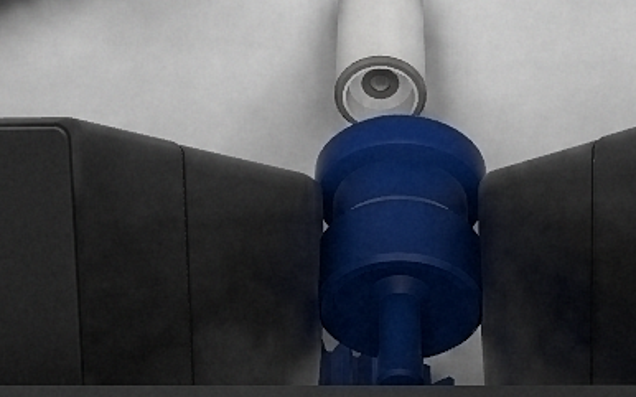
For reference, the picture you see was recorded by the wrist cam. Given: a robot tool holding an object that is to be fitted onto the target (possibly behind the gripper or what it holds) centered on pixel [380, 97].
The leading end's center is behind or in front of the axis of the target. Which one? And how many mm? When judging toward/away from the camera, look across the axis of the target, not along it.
In front, 1.6 mm
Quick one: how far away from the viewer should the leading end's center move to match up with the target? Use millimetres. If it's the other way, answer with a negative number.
1.6
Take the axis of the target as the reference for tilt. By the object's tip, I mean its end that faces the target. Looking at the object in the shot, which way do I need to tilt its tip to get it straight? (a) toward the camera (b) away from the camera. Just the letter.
b
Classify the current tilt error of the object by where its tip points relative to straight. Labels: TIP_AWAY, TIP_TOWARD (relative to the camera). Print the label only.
TIP_TOWARD
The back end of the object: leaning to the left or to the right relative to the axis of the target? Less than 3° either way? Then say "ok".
ok
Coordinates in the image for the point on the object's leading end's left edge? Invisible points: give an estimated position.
(314, 170)
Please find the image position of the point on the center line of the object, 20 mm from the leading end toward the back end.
(400, 362)
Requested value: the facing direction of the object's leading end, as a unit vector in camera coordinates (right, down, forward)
[0.04, -0.67, 0.74]
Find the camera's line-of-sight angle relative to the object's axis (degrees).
47°
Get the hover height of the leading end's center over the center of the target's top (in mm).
13.2 mm
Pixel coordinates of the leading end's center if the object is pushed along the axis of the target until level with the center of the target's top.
(399, 82)
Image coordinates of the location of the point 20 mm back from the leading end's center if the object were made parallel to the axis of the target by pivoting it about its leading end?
(402, 330)
